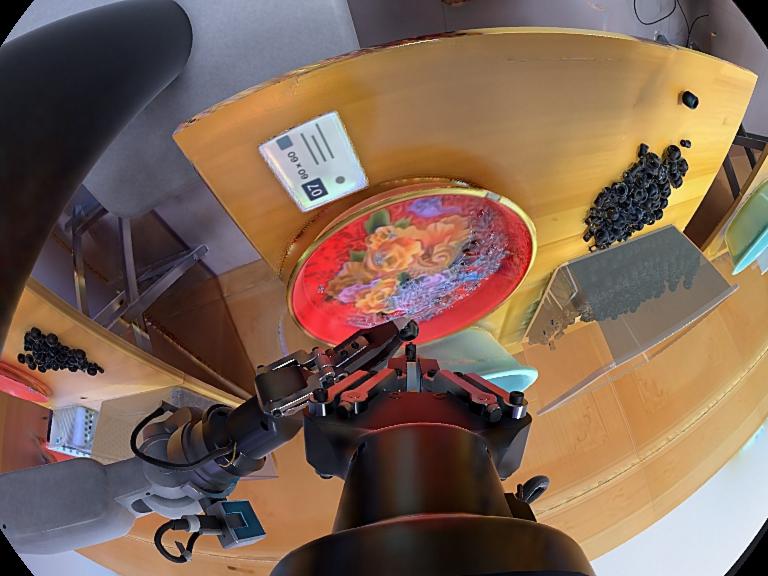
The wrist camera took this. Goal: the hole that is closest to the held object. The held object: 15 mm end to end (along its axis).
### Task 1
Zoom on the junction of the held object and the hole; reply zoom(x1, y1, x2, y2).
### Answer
zoom(340, 280, 440, 380)
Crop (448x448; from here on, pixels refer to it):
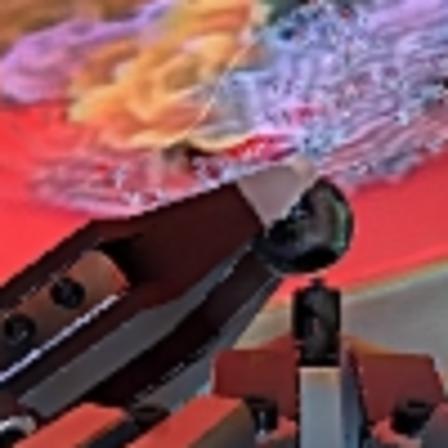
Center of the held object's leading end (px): (317, 277)
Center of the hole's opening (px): (312, 260)
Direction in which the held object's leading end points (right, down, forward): [0.04, -0.95, 0.31]
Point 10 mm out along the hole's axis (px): (327, 313)
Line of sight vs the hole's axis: 66.5 degrees
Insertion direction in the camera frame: [-0.21, -0.81, 0.55]
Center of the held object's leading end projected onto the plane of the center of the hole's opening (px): (311, 255)
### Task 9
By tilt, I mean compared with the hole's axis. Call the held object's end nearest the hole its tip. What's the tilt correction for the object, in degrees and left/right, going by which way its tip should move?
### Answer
16.7° left
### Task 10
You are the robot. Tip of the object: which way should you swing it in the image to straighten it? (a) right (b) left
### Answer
b
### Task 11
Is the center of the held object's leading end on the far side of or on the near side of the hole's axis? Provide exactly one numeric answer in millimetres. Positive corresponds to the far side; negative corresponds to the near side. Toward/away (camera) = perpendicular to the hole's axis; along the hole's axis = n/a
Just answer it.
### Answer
-2.2
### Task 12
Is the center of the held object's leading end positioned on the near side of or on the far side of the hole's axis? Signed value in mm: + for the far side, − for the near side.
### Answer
-2.2
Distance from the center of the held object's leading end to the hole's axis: 2.2 mm
